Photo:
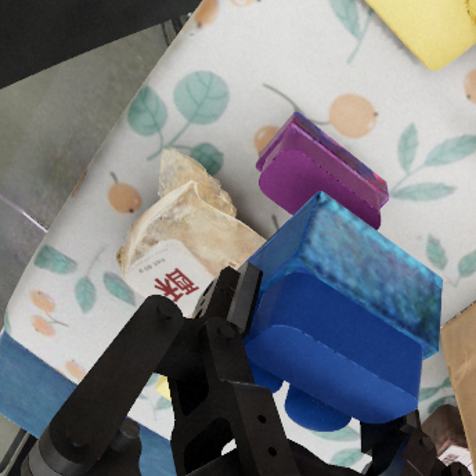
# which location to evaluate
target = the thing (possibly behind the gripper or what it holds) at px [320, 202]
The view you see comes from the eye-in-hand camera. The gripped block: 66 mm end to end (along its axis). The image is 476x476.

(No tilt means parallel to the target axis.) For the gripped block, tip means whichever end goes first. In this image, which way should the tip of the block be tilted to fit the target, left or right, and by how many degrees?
Left, 8 degrees
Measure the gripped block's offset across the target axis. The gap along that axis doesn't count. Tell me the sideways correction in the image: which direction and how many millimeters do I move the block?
Left, 9 mm
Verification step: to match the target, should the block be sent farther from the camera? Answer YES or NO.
NO
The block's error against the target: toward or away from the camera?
Away
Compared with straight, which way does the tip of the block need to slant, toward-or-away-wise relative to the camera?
Away from the camera
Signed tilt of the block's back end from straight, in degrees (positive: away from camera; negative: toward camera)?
+12°
